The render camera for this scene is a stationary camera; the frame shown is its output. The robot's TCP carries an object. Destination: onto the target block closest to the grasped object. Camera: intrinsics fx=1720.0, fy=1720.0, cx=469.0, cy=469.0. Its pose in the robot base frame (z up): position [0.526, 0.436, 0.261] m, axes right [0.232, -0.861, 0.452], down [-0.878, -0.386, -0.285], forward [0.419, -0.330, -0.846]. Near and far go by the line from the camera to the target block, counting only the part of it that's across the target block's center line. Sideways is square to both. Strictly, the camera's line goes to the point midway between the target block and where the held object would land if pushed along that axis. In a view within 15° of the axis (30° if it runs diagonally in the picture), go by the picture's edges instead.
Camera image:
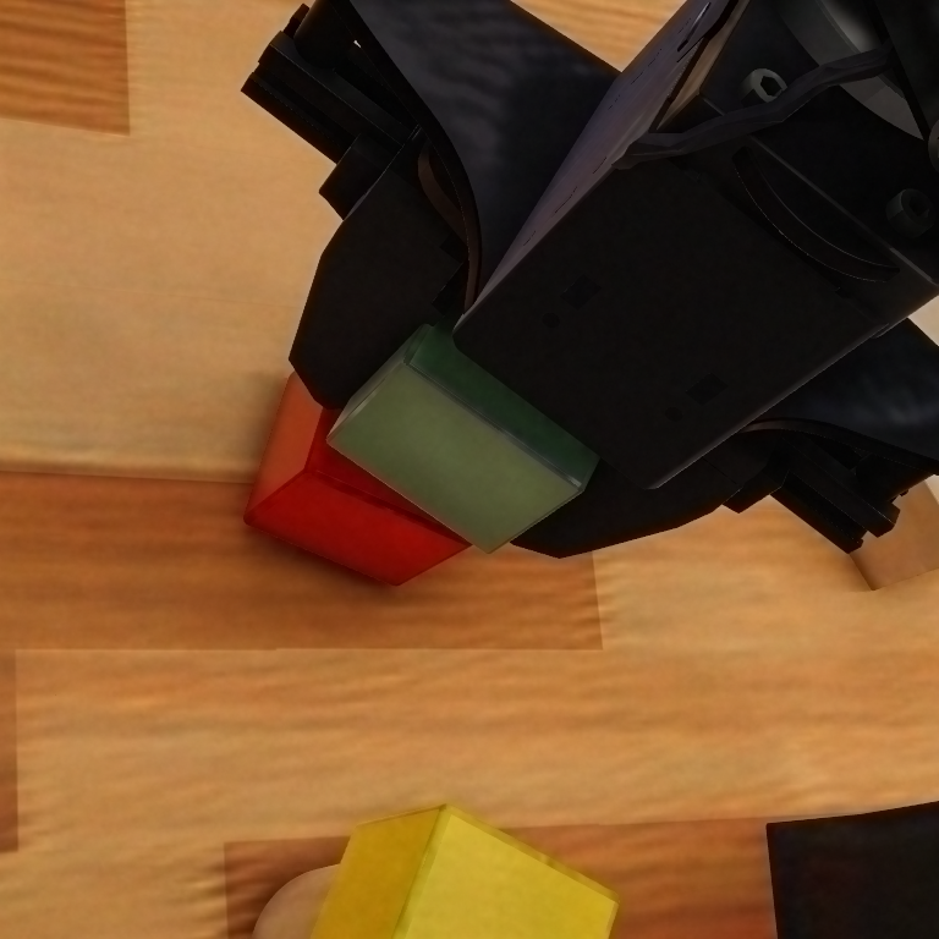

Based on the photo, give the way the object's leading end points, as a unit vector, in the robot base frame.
[-0.05, -0.04, -1.00]
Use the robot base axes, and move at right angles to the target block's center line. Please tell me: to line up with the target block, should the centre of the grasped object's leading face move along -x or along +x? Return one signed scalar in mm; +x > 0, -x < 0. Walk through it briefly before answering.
Move down in the image ≈ -2.5 mm, along [-0.57, -0.82, 0.00]
Move farther from the camera ≈ 6.9 mm, along [0.82, -0.57, 0.00]
x: -2.5 × -0.57 + 6.9 × 0.82 = 7.1 mm
Answer: 7.1
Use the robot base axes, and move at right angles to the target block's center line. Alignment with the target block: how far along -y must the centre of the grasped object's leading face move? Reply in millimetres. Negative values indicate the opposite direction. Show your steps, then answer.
Move down in the image ≈ -2.5 mm, along [-0.57, -0.82, 0.00]
Move farther from the camera ≈ 6.9 mm, along [0.82, -0.57, 0.00]
y: -2.5 × -0.82 + 6.9 × -0.57 = -1.9 mm
Answer: 1.9
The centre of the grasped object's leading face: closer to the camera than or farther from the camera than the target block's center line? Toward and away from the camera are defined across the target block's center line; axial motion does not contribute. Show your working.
Leading end at (449, 424), target block at (416, 428)
Gap along the axis ≈ 19.4 mm
Pushed straight on, it lands at (394, 462)
Its miss has a component of 38.0 px closer to the camera
Scale that way ≈ 5.49 px/mm
Offset = 38.0 / 5.49 = 6.9 mm
Answer: closer
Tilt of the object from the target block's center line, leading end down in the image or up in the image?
down
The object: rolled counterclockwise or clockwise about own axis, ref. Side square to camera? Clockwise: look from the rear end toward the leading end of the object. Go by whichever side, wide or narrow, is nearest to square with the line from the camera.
counterclockwise
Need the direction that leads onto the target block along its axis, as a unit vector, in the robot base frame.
[0.00, 0.00, -1.00]
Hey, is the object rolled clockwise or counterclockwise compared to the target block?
clockwise
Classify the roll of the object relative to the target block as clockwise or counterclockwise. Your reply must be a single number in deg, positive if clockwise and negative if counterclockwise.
14
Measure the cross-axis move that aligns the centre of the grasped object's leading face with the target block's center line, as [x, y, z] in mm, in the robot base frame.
[7.1, -1.9, 0.0]
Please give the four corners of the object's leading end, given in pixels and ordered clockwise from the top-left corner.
(410, 296), (567, 408), (489, 558), (321, 441)
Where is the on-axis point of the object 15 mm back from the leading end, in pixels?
(494, 385)
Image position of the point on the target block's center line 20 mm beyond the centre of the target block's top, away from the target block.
(473, 386)
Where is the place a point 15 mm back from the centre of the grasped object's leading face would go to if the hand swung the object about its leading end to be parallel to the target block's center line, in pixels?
(497, 391)
